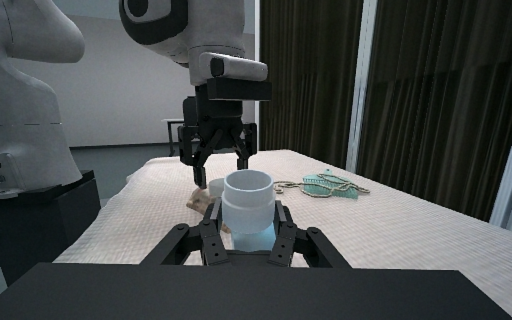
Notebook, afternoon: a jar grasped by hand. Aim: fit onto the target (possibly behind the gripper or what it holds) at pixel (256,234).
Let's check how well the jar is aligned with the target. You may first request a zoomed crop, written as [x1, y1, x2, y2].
[200, 140, 340, 280]
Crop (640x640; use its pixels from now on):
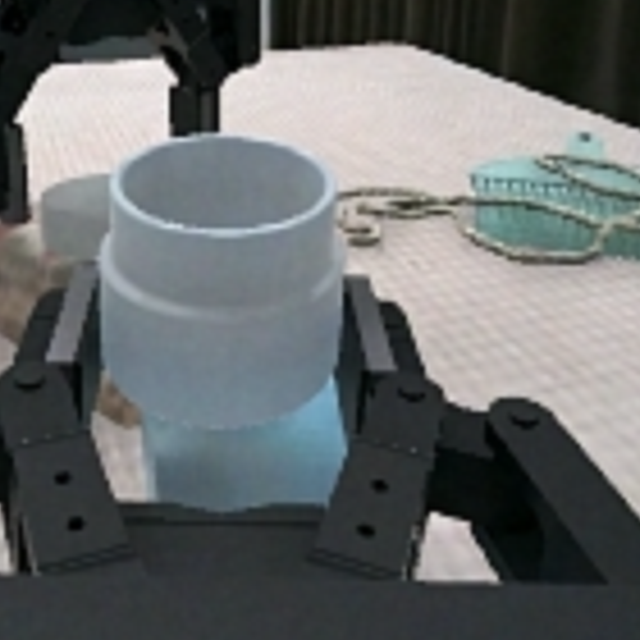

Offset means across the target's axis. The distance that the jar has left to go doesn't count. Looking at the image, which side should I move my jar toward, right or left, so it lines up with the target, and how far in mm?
Right, 8.2 mm

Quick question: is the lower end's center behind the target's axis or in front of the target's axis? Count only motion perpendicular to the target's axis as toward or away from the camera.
in front

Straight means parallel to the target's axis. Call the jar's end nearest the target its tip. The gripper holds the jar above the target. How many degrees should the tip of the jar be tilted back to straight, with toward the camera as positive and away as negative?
+8°

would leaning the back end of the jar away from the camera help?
yes
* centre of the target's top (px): (258, 433)
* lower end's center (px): (220, 350)
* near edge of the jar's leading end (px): (218, 431)
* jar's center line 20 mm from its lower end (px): (222, 269)
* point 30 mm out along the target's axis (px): (257, 316)
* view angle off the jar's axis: 54°
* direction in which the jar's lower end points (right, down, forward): [-0.03, 0.93, 0.36]
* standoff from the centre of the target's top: 28.4 mm
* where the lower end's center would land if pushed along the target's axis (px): (222, 467)
